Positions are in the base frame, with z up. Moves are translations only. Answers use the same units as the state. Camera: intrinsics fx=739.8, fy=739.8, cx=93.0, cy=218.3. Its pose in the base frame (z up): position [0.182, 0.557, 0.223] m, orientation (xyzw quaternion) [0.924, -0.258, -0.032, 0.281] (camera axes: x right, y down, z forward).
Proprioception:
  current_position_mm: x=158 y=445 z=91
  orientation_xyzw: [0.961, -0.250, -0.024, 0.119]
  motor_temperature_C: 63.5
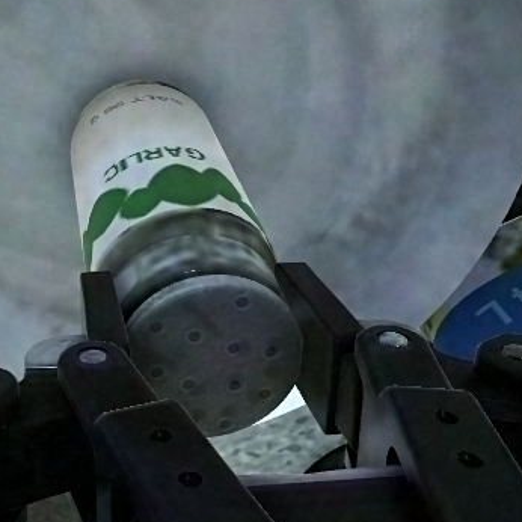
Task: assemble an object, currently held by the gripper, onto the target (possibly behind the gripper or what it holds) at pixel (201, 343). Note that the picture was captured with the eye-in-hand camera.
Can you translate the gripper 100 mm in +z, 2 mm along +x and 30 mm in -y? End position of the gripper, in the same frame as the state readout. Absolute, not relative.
x=160 y=415 z=191
